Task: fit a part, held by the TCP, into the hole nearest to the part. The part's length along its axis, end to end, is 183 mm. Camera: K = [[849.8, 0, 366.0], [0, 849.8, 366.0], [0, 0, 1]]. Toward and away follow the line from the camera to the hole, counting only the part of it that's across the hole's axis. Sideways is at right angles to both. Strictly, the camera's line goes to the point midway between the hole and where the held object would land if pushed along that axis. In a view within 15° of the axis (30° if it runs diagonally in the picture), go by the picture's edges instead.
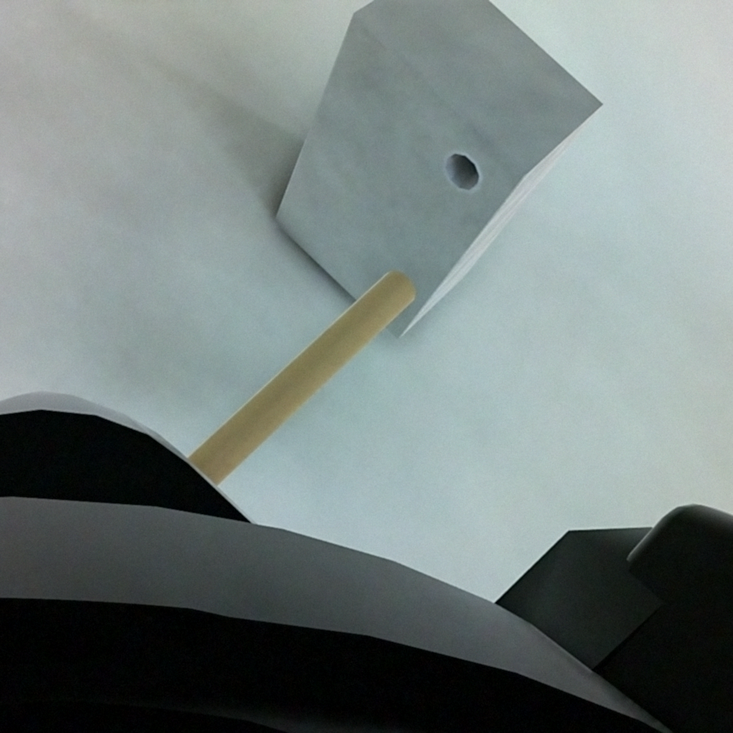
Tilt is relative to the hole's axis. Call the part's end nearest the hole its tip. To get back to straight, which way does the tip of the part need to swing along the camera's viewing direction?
Toward the camera

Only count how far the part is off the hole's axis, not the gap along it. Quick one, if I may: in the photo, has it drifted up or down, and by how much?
Down, 8 mm
